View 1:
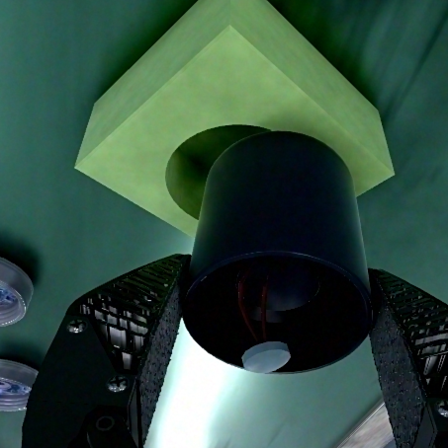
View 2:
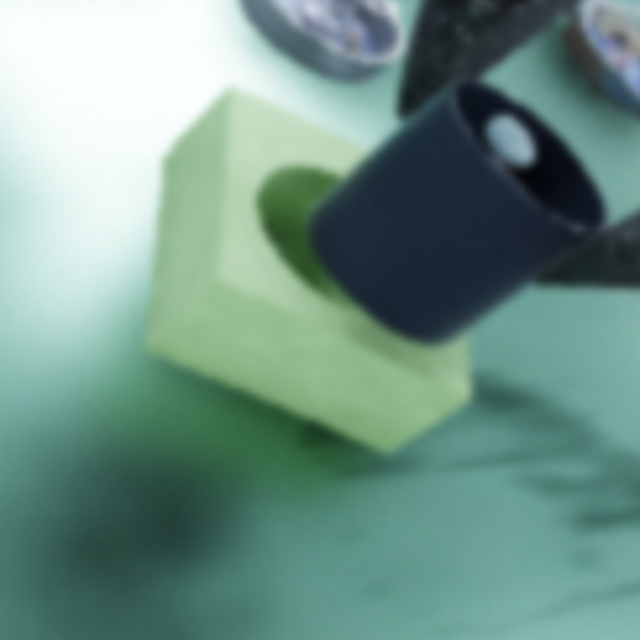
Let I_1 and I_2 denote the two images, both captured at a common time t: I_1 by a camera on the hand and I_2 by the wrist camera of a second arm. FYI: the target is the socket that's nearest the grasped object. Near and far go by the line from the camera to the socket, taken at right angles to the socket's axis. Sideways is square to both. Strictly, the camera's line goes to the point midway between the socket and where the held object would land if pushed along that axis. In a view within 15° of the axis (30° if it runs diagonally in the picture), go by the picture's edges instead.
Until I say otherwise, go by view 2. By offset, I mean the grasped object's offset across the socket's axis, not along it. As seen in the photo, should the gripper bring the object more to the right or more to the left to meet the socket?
It should bring it more to the left.
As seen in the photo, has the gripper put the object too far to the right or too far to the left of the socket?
It has put it too far to the right.
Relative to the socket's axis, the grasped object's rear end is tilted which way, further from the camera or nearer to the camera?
Further
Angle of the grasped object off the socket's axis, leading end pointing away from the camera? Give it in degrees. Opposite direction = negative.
-9
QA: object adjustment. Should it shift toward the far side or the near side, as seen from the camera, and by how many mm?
Far side, 4.4 mm
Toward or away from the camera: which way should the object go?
Away from the camera
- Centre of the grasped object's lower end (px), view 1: (279, 191)
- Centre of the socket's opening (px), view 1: (239, 182)
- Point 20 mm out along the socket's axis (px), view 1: (239, 217)
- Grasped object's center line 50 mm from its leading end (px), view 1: (277, 277)
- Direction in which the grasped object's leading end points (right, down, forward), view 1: [0.05, -0.62, 0.78]
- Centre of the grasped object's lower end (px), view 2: (383, 273)
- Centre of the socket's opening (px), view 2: (343, 239)
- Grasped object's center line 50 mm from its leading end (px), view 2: (489, 187)
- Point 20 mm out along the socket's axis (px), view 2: (380, 209)
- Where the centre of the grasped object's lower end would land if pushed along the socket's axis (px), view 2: (374, 280)
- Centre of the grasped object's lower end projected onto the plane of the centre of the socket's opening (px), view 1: (279, 182)
